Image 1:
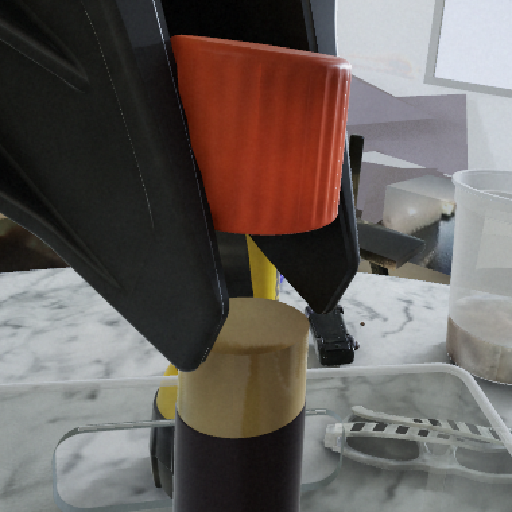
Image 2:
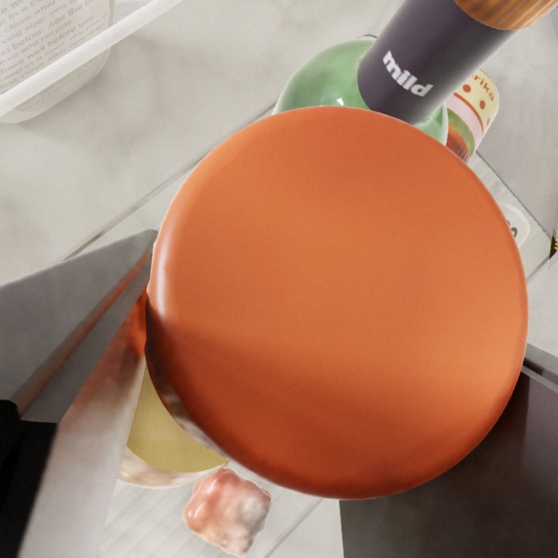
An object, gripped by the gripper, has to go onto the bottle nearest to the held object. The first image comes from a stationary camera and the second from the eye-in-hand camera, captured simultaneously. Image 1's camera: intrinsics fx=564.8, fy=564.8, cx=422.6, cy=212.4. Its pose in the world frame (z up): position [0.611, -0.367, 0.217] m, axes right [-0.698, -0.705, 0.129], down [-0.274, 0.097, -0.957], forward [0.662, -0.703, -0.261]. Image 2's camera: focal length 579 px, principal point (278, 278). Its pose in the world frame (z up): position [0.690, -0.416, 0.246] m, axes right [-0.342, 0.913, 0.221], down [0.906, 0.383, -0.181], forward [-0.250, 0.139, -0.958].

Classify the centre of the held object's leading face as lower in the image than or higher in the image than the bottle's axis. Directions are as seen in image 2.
higher
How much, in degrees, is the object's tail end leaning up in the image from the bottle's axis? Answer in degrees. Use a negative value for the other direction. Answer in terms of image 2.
1.4
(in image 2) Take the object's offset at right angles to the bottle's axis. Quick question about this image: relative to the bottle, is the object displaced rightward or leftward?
It's displaced rightward.
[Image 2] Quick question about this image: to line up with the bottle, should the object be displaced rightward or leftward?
It should be displaced leftward.
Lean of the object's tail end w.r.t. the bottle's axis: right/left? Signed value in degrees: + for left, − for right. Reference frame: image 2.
-0.6
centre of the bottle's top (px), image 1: (246, 322)
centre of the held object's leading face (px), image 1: (253, 206)
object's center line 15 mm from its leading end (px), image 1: (260, 100)
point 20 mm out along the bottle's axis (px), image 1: (252, 206)
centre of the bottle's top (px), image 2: (191, 387)
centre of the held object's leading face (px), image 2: (274, 331)
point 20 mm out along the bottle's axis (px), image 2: (207, 387)
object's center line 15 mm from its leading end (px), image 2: (323, 305)
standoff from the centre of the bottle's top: 22 mm
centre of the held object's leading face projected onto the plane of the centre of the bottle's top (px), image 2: (237, 347)
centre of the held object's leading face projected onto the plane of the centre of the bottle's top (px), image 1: (246, 346)
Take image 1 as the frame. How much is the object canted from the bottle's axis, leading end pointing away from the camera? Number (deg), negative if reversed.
1.4
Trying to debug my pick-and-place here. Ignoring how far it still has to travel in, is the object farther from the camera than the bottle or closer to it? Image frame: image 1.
Closer
